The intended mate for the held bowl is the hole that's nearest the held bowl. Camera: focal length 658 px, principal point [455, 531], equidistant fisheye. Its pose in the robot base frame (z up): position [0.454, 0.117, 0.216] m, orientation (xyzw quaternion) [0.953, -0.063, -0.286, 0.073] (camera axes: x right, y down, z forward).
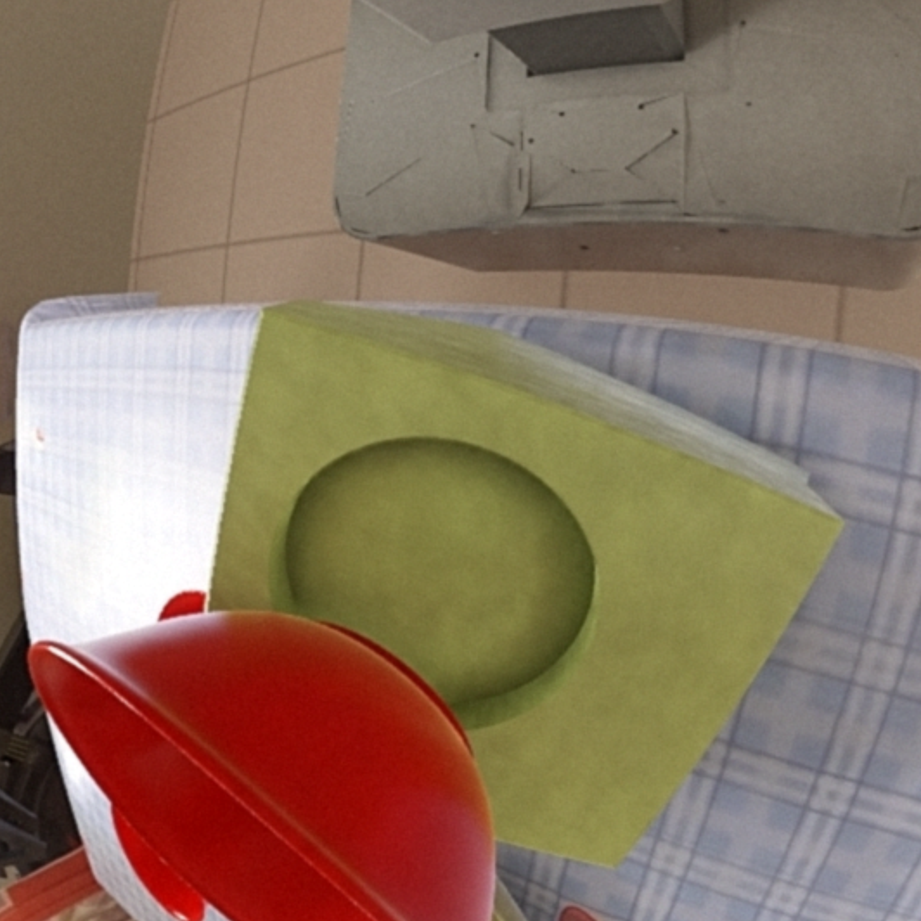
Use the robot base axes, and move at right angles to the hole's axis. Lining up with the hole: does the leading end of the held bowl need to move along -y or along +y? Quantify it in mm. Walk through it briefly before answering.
Move right ≈ 4.7 mm, along [0.75, -0.46, -0.47]
Move to the far side ≈ -20.7 mm, along [-0.54, -0.84, -0.03]
y: 4.7 × -0.46 + -20.7 × -0.84 = 15.2 mm
=> +y, 15.2 mm

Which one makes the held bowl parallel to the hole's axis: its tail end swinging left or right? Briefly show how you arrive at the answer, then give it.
Leading end at [368, 718]
30 mm back along its center line: [282, 814]
If it were straight, that would be at [334, 817]
The difference has a component of 52.5 px left
At about 5.16 px/mm, that's 52.5 / 5.16 = 10.2 mm
Its tail end leans asin(10.2 / 30) = 20° that way, so its leading end points right
=> Right

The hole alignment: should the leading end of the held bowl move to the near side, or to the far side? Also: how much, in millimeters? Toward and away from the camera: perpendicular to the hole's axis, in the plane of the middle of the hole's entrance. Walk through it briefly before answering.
Leading end at [368, 718], hole at [428, 602]
Gap along the axis ≈ 21.8 mm
Pushed straight in, it lands at [387, 663]
Its miss has a component of 71.0 px to the far side
Scale that way ≈ 3.43 px/mm
Offset = 71.0 / 3.43 = 20.7 mm
=> Near side, 20.7 mm

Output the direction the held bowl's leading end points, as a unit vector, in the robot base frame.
[0.07, 0.34, -0.94]

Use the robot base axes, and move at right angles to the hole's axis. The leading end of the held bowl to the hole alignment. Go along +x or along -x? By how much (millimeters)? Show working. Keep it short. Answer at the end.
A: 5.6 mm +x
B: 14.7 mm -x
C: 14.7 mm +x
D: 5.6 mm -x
Move right ≈ 4.7 mm, along [0.75, -0.46, -0.47]
Move to the far side ≈ -20.7 mm, along [-0.54, -0.84, -0.03]
x: 4.7 × 0.75 + -20.7 × -0.54 = 14.7 mm
=> C

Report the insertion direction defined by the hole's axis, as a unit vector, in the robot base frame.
[-0.38, 0.28, -0.88]

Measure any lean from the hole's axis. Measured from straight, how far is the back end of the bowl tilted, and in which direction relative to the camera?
18°, away from the camera

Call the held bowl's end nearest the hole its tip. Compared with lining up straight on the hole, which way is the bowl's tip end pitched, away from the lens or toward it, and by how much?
Toward the lens, 18°

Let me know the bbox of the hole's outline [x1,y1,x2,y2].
[268, 438, 599, 731]

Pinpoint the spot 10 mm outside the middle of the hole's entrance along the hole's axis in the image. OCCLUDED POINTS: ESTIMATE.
[421, 624]

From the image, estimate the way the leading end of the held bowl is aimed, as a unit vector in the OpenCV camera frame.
[0.51, -0.50, 0.70]

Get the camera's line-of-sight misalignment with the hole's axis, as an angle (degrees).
31°

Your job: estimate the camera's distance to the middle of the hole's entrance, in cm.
15.4 cm
